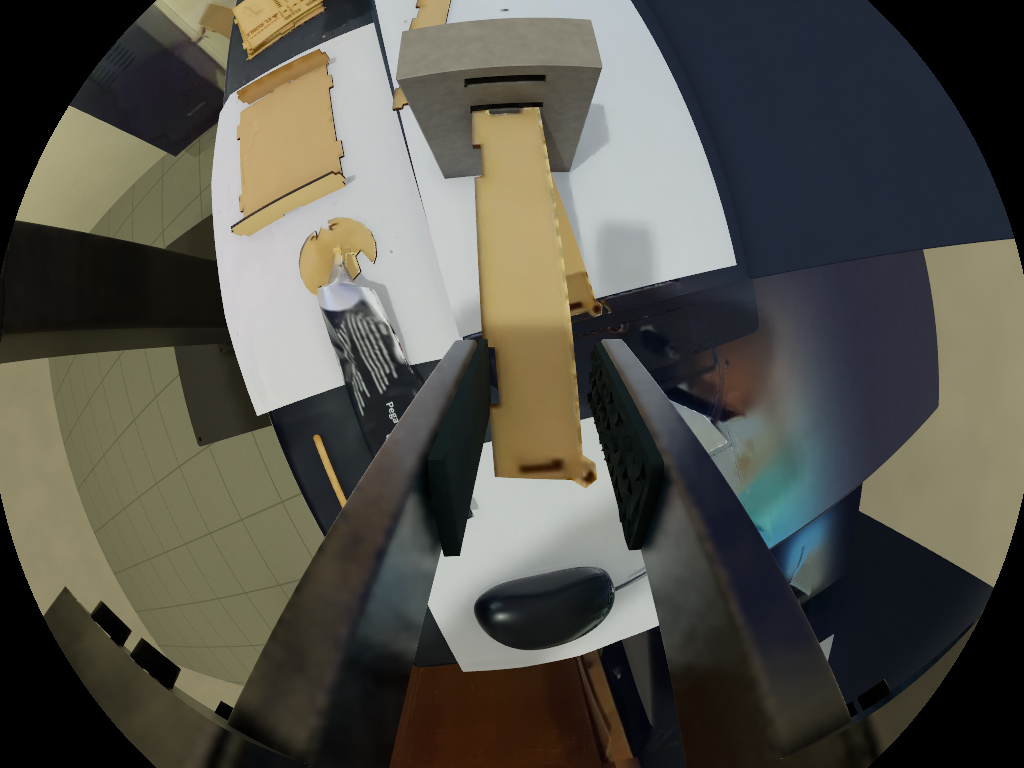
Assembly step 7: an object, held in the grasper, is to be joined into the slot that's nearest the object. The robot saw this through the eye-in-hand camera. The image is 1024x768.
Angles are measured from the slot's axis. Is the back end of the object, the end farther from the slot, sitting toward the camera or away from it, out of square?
Toward the camera
